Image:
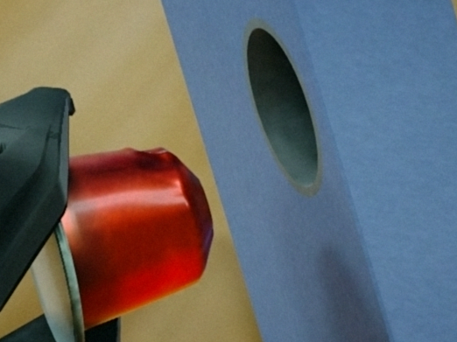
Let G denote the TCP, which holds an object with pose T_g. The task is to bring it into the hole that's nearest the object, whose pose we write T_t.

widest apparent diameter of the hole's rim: 166 px
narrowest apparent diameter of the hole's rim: 50 px
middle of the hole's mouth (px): [281, 107]
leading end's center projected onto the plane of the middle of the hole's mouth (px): [312, 171]
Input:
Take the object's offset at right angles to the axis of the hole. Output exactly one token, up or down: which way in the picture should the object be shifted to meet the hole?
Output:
up
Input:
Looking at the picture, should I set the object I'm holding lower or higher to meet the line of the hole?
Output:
higher
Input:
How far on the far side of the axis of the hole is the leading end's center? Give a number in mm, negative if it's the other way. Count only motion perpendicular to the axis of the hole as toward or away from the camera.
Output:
-4.8
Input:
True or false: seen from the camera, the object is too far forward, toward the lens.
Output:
True
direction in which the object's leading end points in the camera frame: [0.95, -0.25, 0.17]
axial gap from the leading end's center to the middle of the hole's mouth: 19.6 mm
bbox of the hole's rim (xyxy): [246, 27, 317, 186]
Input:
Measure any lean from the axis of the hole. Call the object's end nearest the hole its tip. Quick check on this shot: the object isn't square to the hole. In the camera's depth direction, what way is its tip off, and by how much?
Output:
Toward the camera, 4°
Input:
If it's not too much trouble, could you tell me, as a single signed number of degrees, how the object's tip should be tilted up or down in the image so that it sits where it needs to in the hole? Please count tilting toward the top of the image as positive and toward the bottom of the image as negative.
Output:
+4°
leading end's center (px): [203, 208]
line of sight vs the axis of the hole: 73°
